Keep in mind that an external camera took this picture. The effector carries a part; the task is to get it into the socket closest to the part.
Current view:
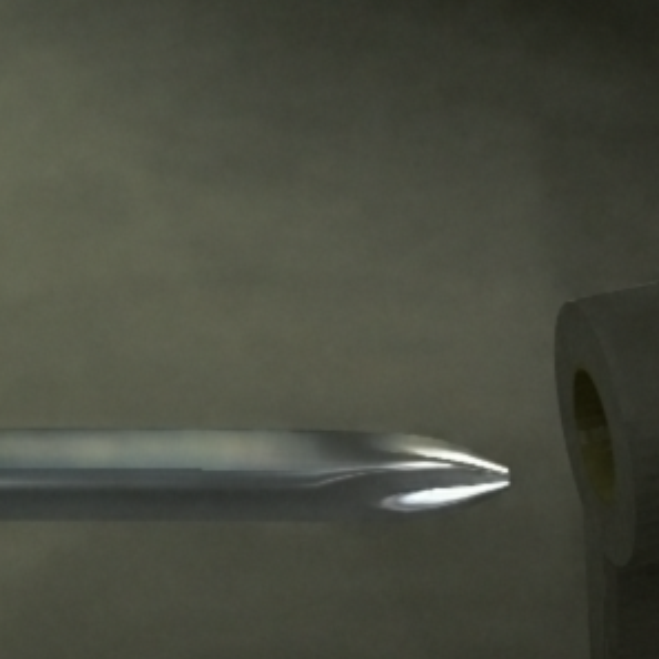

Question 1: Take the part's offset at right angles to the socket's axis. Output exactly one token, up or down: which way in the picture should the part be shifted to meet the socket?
up
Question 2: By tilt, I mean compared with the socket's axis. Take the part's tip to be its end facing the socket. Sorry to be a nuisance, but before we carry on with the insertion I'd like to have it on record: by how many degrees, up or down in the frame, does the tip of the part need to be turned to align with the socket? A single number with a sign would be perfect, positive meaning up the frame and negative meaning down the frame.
+12.0°
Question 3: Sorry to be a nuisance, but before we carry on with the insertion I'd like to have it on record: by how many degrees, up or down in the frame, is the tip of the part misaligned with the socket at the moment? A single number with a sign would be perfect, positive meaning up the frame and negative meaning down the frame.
-12.0°
